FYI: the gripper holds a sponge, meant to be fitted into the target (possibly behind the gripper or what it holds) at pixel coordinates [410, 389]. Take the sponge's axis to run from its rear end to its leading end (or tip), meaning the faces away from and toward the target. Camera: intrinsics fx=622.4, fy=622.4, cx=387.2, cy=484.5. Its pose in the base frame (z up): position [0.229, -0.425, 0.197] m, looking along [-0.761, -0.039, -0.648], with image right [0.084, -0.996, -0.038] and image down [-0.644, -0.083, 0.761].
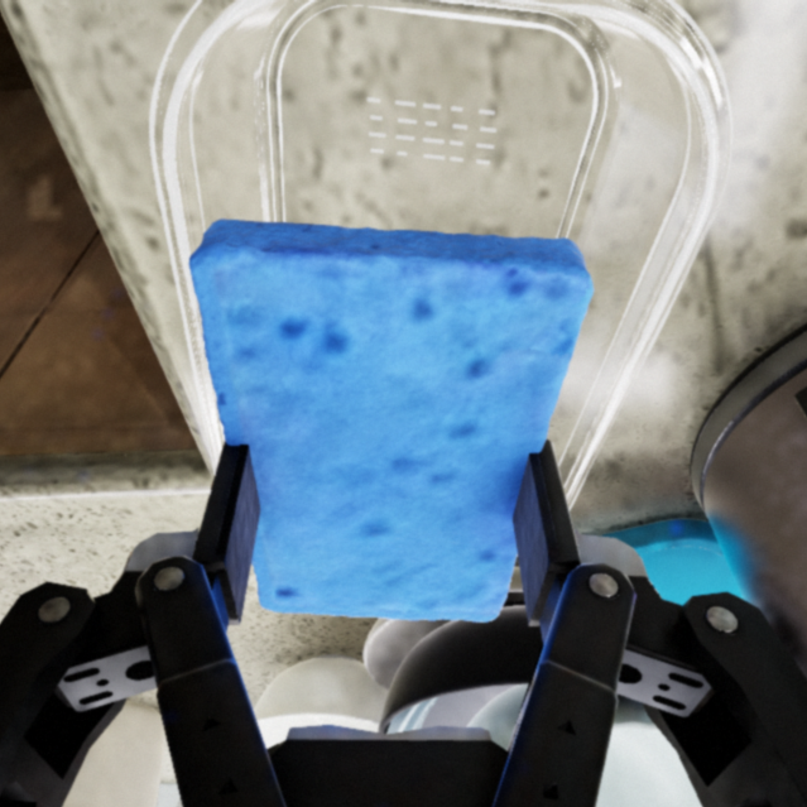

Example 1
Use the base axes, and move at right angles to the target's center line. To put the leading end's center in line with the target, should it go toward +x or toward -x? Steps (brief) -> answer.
Move to the right ≈ 5.8 mm, along [0.07, -1.00, 0.00]
Move further from the camera ≈ 7.6 mm, along [-1.00, -0.07, 0.00]
x: 5.8 × 0.07 + 7.6 × -1.0 = -7.2 mm
So: -x

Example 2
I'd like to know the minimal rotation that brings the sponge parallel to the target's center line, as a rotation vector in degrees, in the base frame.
[1, -4, 0]

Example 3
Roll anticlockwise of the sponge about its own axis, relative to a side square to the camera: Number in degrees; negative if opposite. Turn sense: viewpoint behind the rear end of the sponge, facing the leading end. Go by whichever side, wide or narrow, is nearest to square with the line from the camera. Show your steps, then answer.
Across its leading end, its midline runs from (244, 441) to (530, 455)
Square to the camera, that would run from (244, 439) to (529, 458)
So it's rolled about 1° anticlockwise
So: 1

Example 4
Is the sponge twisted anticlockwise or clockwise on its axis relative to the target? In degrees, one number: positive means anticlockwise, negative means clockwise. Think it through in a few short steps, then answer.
Across its leading end, its midline runs from (244, 441) to (530, 455)
Matched to the target, that would run from (243, 435) to (528, 461)
So it's rolled about 3° anticlockwise
So: 3

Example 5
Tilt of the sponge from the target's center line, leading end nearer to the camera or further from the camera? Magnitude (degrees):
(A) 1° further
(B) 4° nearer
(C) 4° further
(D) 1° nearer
C

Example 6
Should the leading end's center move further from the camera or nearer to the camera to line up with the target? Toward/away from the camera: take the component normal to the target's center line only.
Further

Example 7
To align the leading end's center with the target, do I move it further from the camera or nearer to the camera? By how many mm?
Further, 7.6 mm

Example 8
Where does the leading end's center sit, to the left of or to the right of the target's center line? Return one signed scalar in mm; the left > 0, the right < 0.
5.8

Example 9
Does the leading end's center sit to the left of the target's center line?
Yes

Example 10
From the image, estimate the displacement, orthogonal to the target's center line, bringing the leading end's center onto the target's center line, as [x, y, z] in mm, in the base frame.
[-7.2, -6.4, 0.0]

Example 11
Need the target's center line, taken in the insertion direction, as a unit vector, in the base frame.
[0.00, 0.00, -1.00]

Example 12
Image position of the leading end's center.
(386, 448)

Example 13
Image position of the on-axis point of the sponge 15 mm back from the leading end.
(384, 492)

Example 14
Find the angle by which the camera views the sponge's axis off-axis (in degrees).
43°

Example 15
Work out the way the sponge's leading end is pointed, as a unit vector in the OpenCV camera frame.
[0.04, -0.72, 0.70]

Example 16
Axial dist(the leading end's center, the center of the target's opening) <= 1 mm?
No

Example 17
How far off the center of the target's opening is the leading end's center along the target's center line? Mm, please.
31.5 mm

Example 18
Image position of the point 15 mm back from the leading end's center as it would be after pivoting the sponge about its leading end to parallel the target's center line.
(384, 494)

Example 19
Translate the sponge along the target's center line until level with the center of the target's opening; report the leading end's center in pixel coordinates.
(391, 368)

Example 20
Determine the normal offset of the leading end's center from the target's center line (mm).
9.6 mm
